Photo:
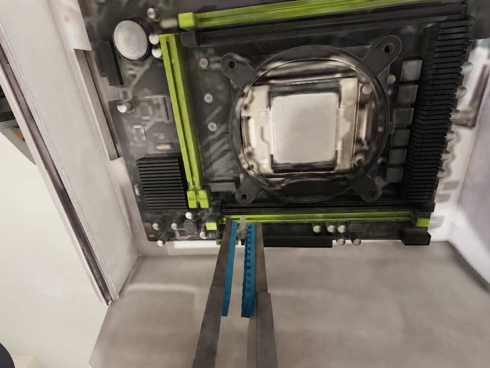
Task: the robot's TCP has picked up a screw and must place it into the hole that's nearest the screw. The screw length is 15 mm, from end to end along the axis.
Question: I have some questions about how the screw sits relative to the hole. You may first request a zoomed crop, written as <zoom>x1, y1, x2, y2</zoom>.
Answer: <zoom>200, 170, 300, 270</zoom>
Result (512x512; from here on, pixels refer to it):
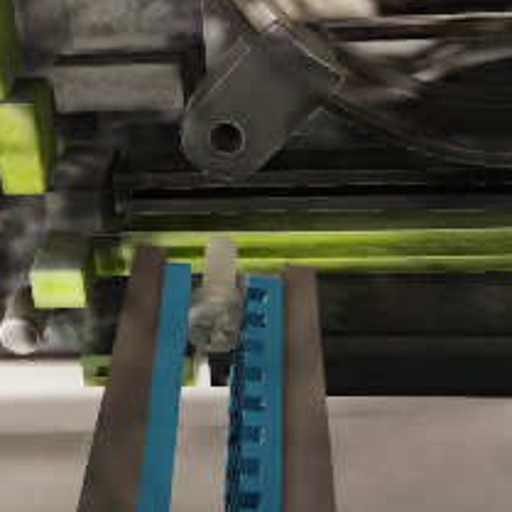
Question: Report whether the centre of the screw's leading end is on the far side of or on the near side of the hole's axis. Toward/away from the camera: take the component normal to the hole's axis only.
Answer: Far side
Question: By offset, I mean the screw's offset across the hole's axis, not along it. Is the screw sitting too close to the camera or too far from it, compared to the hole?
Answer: Too far
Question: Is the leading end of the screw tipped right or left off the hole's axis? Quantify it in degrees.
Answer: Left, 5°
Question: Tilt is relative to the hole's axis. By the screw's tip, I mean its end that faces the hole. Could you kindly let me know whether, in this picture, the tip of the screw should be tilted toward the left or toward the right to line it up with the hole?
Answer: The tip should be tilted toward the right.
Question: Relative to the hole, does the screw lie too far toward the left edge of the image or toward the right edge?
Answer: It lies too far toward the right edge.
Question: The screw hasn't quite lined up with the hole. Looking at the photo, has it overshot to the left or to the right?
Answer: It has overshot to the right.
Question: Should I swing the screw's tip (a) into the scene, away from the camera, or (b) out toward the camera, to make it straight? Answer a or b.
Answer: a
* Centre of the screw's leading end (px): [221, 246]
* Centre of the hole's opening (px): [226, 138]
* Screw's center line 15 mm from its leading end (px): [215, 328]
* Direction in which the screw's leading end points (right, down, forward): [0.04, -0.51, 0.86]
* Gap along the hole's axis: 10.3 mm
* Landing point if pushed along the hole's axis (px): [230, 204]
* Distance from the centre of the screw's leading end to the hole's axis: 9.7 mm
